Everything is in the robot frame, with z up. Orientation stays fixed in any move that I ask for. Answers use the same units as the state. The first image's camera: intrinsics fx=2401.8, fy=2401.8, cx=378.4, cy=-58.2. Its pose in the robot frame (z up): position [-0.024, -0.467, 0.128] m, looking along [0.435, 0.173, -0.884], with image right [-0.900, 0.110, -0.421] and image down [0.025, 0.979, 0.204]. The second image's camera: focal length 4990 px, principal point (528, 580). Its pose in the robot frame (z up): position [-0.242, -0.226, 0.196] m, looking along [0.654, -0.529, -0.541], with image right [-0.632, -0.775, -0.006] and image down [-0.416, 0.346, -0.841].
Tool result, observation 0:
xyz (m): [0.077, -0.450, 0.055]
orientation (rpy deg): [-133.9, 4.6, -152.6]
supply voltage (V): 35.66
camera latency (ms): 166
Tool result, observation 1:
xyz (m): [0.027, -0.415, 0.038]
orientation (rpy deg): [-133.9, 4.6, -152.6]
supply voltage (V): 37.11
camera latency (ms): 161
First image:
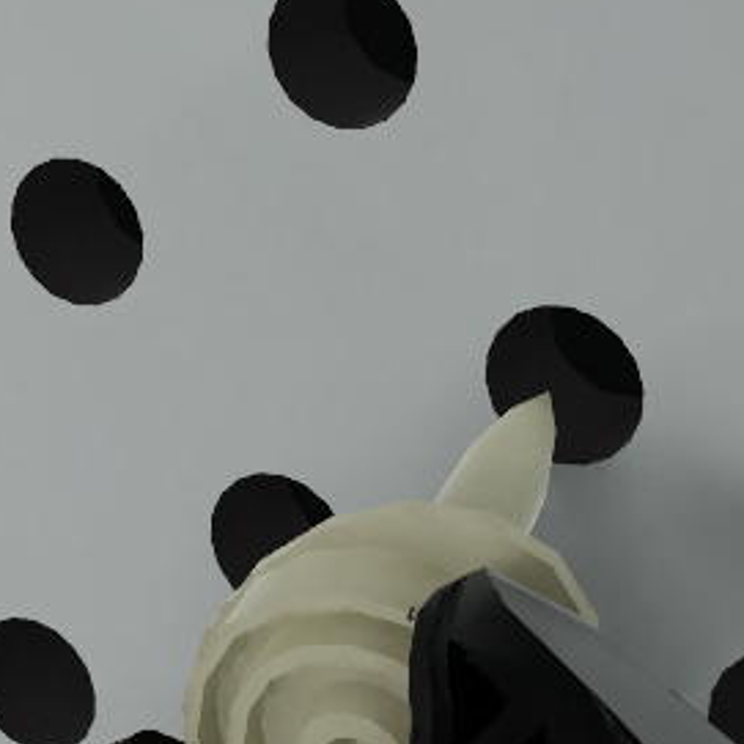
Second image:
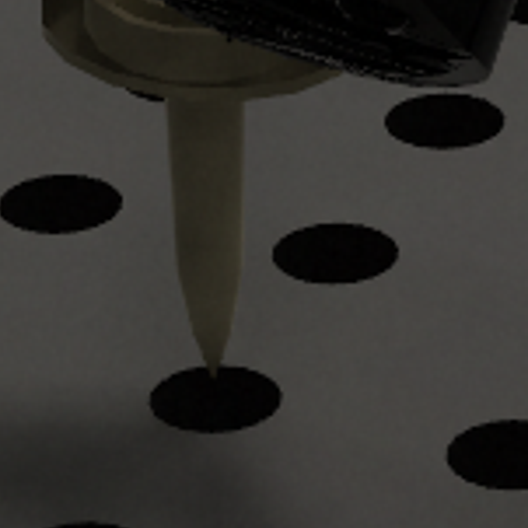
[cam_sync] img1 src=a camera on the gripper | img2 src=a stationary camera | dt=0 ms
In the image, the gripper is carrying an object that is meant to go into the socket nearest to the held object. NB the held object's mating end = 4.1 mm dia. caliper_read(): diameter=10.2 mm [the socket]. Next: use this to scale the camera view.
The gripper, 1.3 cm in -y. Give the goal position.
[0.027, -0.428, 0.038]
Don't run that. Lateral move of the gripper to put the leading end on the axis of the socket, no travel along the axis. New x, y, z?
[0.027, -0.415, 0.038]
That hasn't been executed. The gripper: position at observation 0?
[0.077, -0.450, 0.055]
